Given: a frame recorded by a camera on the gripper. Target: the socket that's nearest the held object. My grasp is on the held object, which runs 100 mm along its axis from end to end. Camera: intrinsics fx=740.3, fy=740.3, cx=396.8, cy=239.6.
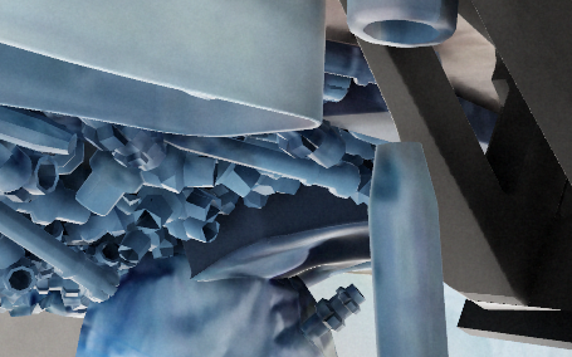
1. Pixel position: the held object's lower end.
(398, 145)
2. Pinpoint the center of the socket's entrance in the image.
(401, 31)
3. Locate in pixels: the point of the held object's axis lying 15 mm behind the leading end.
(405, 246)
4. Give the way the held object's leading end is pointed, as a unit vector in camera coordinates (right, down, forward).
[-0.07, -1.00, 0.02]
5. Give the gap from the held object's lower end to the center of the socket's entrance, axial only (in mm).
14.5
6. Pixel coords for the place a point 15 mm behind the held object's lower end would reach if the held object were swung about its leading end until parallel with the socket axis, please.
(393, 246)
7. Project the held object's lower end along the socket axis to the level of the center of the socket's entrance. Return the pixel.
(403, 48)
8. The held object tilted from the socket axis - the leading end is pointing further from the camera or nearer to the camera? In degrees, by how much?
0°
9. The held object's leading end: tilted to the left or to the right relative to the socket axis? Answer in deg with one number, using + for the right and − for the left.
-7
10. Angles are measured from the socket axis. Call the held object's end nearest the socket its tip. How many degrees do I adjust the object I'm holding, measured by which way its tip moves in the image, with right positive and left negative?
7°
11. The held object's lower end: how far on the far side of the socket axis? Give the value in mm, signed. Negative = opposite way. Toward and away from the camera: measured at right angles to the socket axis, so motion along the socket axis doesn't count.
7.8
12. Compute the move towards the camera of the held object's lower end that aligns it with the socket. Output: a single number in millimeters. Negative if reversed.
7.8
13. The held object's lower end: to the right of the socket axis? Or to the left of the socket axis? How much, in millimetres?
0.4 mm right
